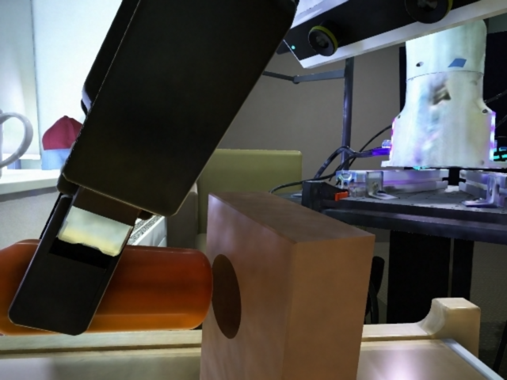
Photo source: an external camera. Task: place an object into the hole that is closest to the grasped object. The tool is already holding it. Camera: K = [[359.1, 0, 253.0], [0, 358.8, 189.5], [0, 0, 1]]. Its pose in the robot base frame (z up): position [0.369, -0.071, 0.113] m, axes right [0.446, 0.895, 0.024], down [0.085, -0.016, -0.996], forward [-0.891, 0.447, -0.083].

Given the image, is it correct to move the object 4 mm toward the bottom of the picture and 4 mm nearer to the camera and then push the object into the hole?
No. Tilt the object's back end 9° toward the bottom of the picture and 3° further from the camera, pivoting on its leading end. Then make that move, and guide it straight in.

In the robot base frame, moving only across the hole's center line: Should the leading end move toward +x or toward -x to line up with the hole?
+x

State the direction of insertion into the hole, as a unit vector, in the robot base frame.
[0.00, 1.00, 0.00]

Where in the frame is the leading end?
(202, 288)

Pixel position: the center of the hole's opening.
(224, 295)

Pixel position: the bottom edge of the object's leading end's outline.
(201, 324)

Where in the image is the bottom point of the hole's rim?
(229, 339)

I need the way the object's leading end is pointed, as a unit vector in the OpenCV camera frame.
[0.88, 0.15, 0.45]

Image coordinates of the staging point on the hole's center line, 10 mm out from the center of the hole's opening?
(199, 299)

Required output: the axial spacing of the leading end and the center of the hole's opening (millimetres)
7 mm

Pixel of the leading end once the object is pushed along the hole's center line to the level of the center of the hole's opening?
(219, 285)
